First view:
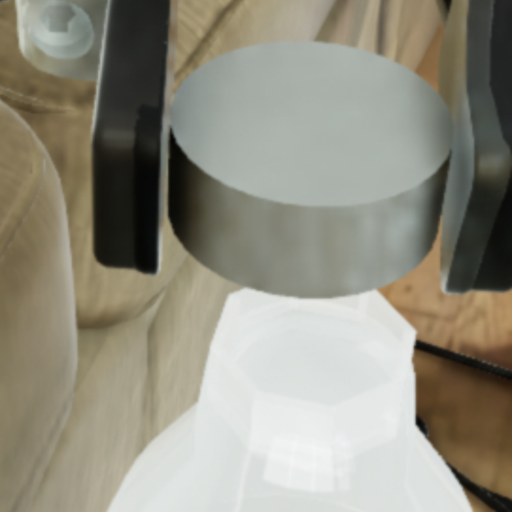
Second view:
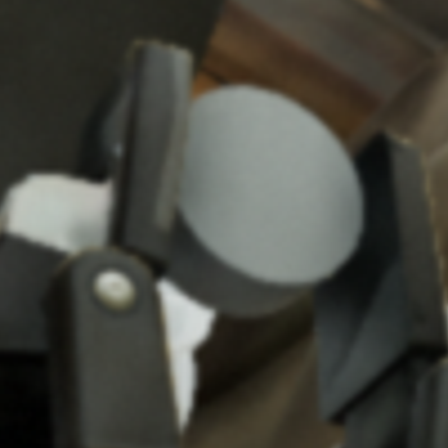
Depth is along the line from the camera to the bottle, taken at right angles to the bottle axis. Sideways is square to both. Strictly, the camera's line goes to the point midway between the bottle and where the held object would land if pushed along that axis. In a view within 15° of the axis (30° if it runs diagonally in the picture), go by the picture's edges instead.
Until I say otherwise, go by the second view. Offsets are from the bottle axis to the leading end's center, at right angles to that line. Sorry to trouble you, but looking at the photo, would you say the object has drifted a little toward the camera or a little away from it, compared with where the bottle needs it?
away
